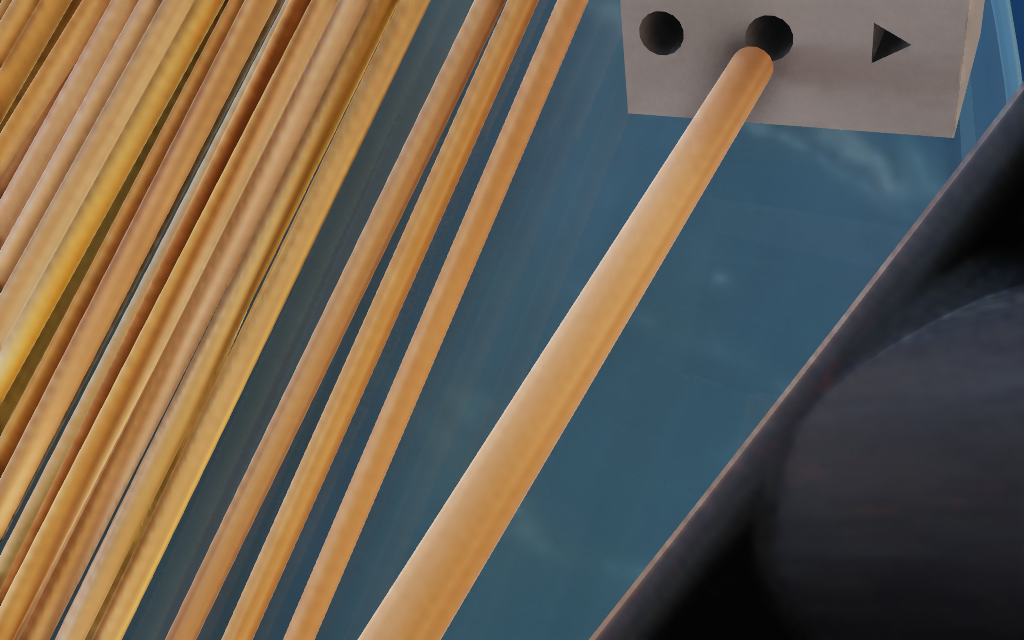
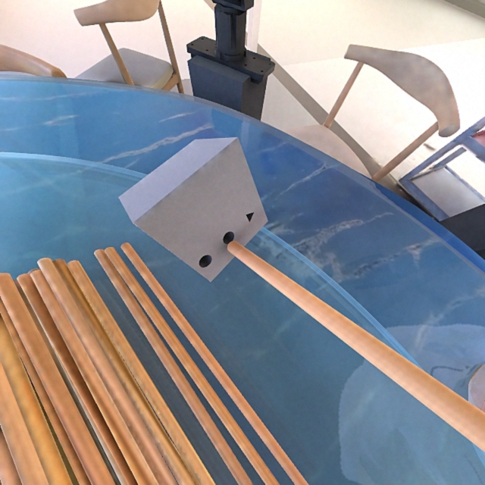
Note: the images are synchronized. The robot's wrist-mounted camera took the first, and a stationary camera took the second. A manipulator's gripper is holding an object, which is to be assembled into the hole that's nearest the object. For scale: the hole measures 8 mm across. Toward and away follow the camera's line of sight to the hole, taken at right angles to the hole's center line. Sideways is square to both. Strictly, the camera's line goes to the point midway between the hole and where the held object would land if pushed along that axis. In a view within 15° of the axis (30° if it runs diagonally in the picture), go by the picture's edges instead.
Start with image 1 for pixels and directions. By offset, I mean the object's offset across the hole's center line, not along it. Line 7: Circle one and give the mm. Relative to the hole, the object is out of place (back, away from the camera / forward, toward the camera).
Back, away from the camera, 4 mm

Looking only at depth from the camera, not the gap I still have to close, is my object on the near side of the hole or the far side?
It's on the far side.

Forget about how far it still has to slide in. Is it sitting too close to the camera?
No
